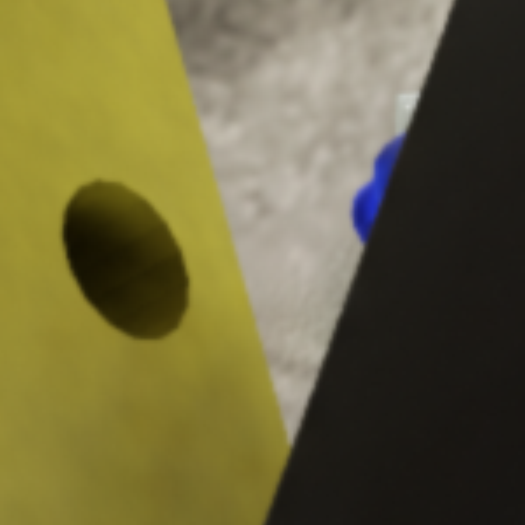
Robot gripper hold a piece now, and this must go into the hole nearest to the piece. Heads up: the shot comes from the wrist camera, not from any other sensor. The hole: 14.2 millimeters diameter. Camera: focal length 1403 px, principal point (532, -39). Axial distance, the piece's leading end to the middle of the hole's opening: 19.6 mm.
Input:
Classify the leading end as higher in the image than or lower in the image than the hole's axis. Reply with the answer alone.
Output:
Lower

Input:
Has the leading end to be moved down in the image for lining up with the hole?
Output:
No

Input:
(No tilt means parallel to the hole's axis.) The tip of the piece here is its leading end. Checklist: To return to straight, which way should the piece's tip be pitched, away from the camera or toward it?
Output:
The tip should be pitched 18° toward the camera.

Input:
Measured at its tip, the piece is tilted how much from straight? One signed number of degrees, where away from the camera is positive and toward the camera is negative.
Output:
+18°

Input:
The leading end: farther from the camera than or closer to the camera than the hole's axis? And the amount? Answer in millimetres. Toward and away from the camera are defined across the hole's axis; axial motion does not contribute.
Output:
5 mm farther

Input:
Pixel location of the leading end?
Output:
(383, 220)

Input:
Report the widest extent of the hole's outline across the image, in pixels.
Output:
173

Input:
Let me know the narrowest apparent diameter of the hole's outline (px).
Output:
107

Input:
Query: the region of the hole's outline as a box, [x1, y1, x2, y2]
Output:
[62, 180, 188, 339]

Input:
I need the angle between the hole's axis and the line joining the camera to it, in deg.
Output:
54

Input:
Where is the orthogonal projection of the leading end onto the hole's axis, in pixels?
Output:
(312, 151)

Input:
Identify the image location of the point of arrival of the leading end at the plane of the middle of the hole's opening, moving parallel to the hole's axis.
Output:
(202, 321)
